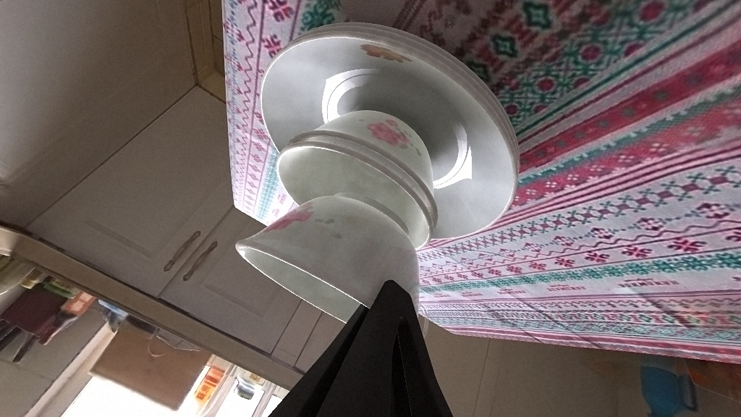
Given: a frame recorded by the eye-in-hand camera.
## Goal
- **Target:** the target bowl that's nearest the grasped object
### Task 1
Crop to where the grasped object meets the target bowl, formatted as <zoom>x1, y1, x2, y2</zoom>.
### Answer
<zoom>110, 37, 490, 417</zoom>
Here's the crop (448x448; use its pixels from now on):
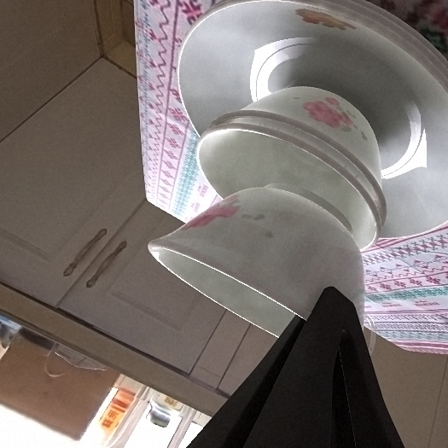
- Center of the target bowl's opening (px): [283, 201]
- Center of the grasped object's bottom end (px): [305, 216]
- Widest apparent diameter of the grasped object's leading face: 103 px
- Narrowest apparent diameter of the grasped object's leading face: 43 px
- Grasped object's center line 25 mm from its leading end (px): [283, 256]
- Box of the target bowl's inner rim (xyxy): [199, 131, 373, 251]
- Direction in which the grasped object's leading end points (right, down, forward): [0.44, -0.78, 0.45]
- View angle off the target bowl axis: 64 degrees
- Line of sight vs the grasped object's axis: 66 degrees
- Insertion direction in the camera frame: [0.40, -0.79, 0.47]
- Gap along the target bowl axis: 0.0041 m
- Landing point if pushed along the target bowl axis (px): [308, 210]
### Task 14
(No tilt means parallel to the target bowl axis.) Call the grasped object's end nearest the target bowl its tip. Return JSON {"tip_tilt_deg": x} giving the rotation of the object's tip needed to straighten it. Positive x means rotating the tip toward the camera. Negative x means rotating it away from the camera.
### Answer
{"tip_tilt_deg": -2}
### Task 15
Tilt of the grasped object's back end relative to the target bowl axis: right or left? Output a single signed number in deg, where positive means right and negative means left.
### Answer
-2
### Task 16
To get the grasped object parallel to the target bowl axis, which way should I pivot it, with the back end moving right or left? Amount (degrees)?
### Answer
2 degrees right
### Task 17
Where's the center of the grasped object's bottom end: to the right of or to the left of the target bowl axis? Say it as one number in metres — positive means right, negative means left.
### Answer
0.0145
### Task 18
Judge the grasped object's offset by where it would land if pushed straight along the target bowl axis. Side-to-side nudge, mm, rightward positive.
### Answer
-14.5 mm
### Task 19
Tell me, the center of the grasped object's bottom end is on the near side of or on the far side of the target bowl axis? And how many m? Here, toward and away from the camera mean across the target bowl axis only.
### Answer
0.0053 m to the near side
